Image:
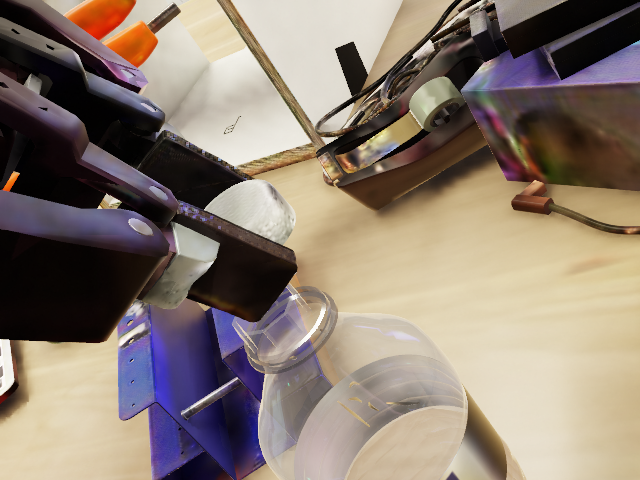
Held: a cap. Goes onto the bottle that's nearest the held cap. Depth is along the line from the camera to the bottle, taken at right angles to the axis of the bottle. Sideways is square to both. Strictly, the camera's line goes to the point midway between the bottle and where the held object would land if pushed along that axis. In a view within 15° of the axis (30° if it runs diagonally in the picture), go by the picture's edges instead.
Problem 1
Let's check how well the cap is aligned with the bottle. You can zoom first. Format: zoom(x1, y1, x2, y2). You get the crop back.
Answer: zoom(140, 160, 360, 380)
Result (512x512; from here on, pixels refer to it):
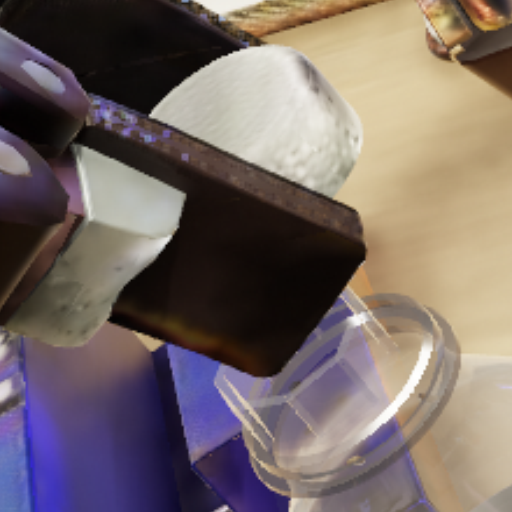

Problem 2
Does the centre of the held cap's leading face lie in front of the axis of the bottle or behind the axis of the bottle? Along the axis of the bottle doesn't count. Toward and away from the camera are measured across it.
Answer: behind

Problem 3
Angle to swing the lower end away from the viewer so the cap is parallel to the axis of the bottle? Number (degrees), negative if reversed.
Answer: -4

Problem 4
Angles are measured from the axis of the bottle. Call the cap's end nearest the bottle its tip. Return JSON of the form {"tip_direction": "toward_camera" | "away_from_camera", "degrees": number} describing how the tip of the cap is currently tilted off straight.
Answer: {"tip_direction": "away_from_camera", "degrees": 4}

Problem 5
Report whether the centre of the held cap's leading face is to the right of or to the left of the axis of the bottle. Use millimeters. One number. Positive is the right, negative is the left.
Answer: 10

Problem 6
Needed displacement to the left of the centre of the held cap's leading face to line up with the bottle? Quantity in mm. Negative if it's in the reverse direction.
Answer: 10

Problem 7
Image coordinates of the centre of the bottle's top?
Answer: [288, 343]

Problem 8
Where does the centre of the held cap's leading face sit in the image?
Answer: [267, 179]

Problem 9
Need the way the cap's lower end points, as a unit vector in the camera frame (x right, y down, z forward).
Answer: [0.48, 0.66, 0.57]

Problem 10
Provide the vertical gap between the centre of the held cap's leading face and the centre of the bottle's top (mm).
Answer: 15

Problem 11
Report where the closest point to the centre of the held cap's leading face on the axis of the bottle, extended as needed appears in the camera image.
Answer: [218, 259]

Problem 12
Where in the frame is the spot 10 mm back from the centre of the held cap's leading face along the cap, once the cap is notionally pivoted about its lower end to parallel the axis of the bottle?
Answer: [221, 119]

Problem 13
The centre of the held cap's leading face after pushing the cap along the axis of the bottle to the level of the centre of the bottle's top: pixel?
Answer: [333, 262]
